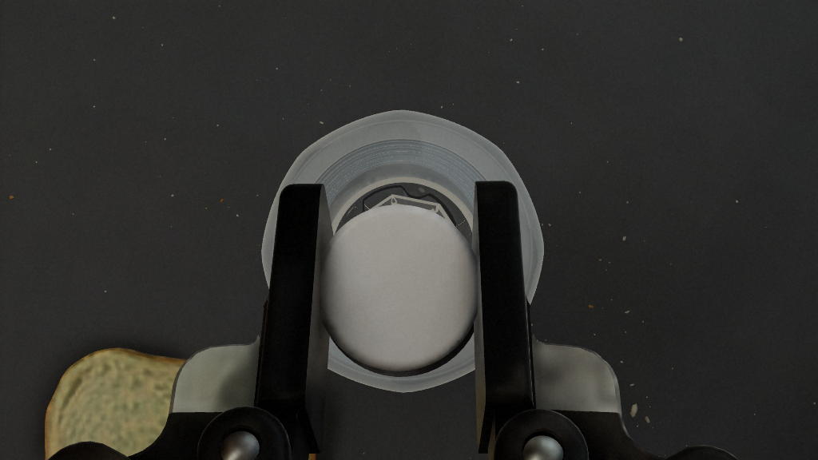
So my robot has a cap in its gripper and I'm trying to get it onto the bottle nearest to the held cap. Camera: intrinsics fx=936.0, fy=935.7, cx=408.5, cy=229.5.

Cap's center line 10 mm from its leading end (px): x=399, y=289
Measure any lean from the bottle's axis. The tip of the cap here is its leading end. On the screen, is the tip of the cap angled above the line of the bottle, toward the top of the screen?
No
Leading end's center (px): x=401, y=294
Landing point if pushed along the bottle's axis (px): x=401, y=293
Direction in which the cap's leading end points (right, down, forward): [0.02, 0.15, 0.99]
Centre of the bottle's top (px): x=404, y=256
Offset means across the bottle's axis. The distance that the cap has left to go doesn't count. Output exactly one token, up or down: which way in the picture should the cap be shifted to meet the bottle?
up
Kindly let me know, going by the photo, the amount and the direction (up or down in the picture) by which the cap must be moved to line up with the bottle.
Up, 6 mm
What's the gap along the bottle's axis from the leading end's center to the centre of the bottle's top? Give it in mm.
Hard to tell when looking along the axis: about 0 to 8 mm. A side view would settle it.
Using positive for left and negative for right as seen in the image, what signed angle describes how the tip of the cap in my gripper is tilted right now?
-1.8°
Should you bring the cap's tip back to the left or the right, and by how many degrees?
The left, 1.8°
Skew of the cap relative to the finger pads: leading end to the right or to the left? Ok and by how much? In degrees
Left, 0.2°
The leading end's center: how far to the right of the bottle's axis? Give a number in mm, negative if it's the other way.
-1
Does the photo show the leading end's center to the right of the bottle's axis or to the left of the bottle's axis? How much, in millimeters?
Left, 1 mm
